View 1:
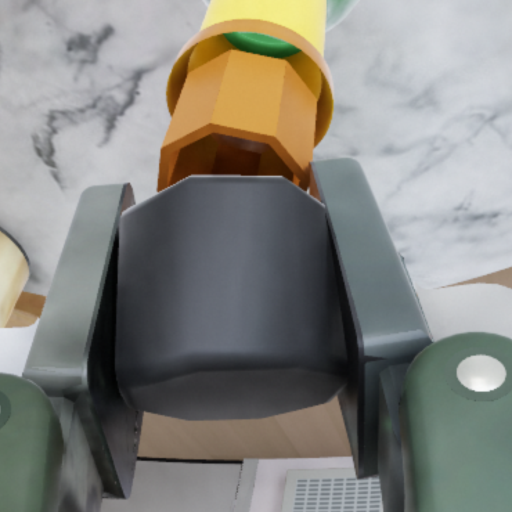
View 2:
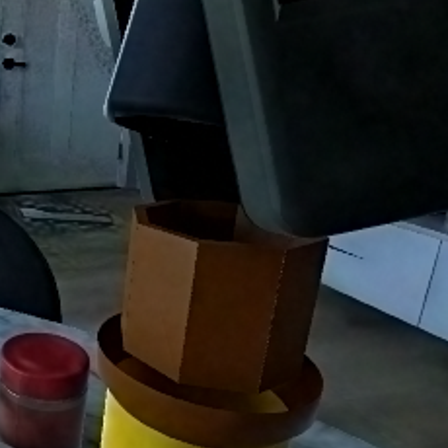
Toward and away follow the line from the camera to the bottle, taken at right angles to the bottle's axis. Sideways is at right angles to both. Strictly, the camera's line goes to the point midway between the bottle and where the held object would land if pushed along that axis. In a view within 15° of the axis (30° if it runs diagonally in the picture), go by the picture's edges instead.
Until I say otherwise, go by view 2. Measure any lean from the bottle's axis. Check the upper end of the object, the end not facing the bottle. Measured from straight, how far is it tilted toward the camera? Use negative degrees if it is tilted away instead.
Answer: -16°

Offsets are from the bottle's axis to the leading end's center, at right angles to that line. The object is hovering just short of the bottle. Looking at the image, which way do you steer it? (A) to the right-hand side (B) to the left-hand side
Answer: A

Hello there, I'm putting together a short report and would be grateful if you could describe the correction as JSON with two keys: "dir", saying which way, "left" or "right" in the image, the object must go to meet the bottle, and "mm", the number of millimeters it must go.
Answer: {"dir": "right", "mm": 3}

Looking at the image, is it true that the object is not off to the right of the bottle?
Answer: Yes

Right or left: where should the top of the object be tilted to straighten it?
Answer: left

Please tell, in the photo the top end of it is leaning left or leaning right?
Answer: right

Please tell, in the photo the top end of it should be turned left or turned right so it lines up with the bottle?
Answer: left
